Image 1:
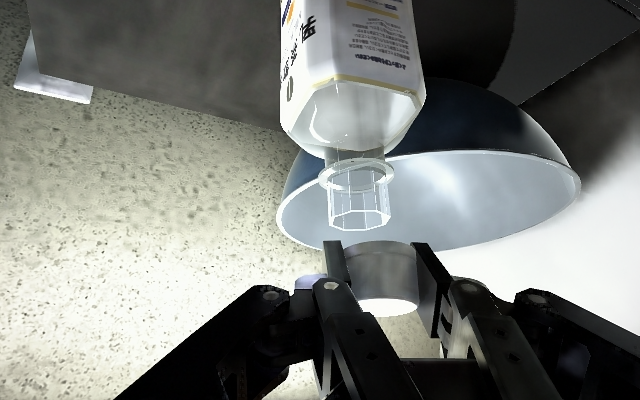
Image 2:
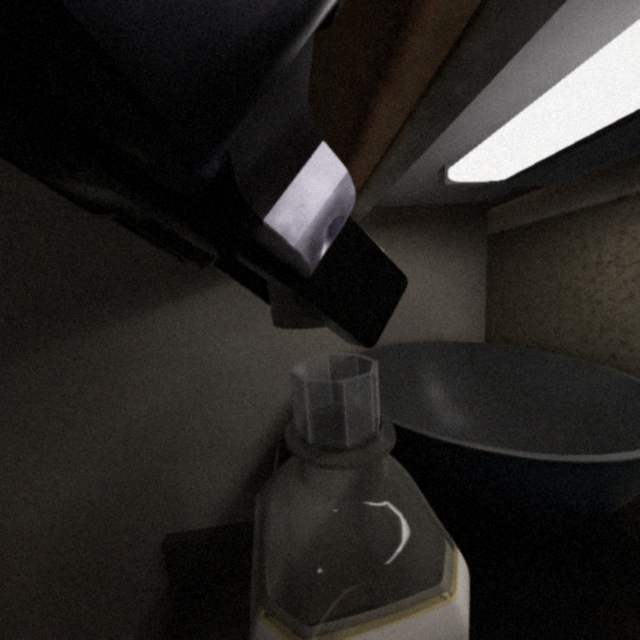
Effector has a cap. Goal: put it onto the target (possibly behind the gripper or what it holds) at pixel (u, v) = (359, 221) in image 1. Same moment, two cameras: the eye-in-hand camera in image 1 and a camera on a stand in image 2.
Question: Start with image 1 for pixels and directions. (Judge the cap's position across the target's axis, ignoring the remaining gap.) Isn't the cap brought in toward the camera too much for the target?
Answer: No
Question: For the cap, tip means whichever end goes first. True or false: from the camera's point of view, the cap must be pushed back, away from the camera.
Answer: False
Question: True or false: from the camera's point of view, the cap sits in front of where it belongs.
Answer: False
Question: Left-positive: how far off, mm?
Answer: -6.0 mm
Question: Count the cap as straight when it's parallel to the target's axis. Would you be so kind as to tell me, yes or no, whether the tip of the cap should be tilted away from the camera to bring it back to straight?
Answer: No
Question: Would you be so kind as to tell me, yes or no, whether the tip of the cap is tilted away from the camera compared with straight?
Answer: Yes
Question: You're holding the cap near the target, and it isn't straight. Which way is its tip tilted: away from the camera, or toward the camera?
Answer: away
